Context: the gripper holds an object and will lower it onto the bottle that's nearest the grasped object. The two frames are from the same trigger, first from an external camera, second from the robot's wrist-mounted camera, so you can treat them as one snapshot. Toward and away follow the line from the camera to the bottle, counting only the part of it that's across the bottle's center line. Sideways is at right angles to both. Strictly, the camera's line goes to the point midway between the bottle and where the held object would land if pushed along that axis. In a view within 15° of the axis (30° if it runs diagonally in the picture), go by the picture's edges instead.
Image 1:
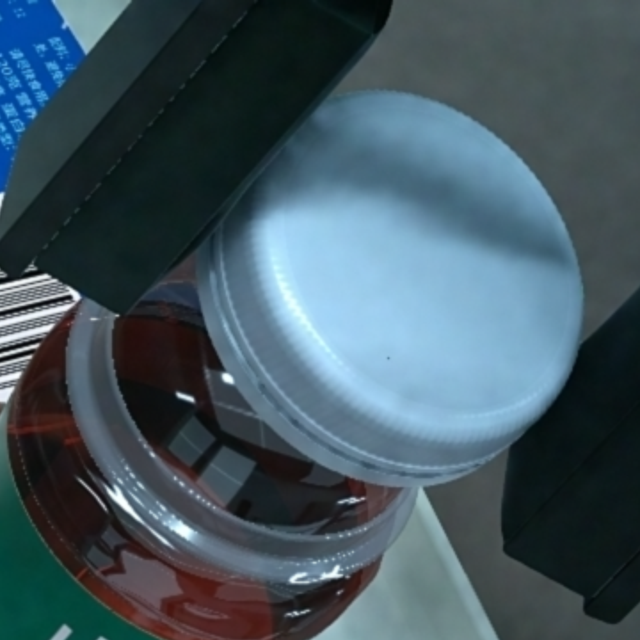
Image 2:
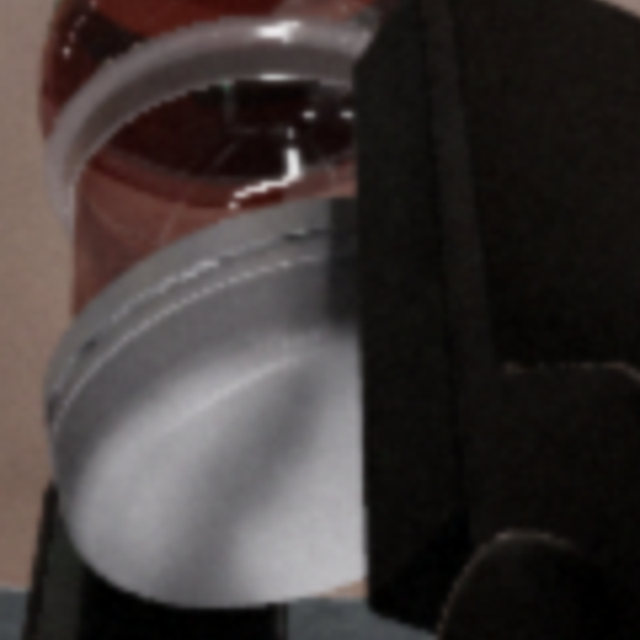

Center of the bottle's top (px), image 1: (307, 337)
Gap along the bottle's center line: 7.1 mm

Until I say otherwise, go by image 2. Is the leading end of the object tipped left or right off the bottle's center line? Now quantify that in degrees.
Left, 10 degrees

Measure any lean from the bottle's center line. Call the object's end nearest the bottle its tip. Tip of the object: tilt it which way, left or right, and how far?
10° to the right
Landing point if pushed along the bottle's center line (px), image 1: (336, 342)
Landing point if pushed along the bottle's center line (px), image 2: (275, 279)
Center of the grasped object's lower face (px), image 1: (368, 304)
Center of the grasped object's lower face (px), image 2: (280, 351)

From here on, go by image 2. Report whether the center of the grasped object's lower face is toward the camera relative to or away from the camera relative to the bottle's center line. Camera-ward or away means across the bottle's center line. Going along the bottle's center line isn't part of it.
Toward

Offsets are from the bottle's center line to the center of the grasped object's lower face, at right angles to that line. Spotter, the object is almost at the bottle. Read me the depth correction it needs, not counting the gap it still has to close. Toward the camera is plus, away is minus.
-3.3 mm
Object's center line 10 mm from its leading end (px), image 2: (311, 462)
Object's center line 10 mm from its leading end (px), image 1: (417, 266)
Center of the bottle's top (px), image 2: (270, 302)

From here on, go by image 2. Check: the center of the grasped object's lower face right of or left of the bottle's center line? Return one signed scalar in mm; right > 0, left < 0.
0.5

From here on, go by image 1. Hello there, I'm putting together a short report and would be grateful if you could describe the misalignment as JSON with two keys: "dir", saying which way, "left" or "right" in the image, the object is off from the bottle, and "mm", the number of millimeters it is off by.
{"dir": "right", "mm": 2.6}
